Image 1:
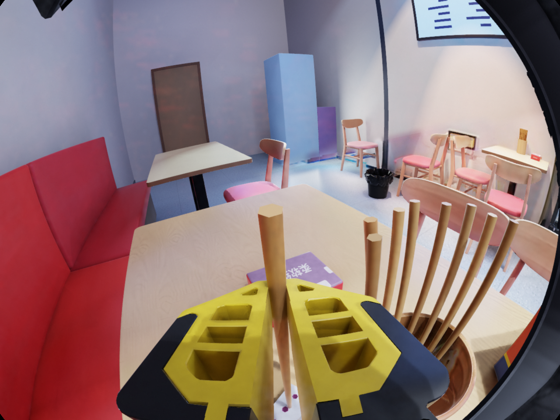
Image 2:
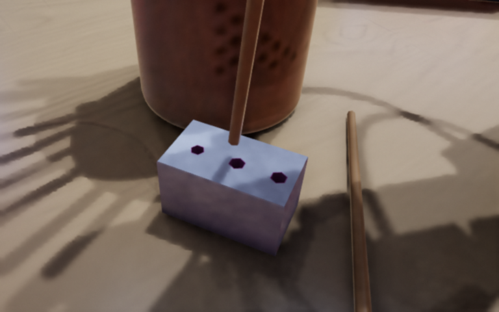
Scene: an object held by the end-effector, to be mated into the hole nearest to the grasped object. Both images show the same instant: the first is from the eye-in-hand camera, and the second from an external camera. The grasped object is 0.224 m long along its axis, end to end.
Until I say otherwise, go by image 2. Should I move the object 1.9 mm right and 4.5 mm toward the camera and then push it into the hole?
Not yet. Tilt the object's top 4° left and 3° toward the camera, pivoting on its bottom. Then make that move, and slide it straight in.
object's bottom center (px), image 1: (289,406)
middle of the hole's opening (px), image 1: (285,409)
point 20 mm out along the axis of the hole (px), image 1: (283,403)
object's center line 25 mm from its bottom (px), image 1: (288,401)
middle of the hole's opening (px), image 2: (237,163)
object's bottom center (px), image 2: (233,142)
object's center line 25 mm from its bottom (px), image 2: (241,89)
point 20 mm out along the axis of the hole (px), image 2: (239,125)
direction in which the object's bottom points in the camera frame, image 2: [-0.14, 0.76, 0.64]
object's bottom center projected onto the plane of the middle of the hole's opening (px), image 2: (233,155)
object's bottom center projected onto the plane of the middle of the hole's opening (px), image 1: (289,408)
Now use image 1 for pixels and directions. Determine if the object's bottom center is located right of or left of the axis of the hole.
right
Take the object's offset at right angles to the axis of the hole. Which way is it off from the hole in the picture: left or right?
Right
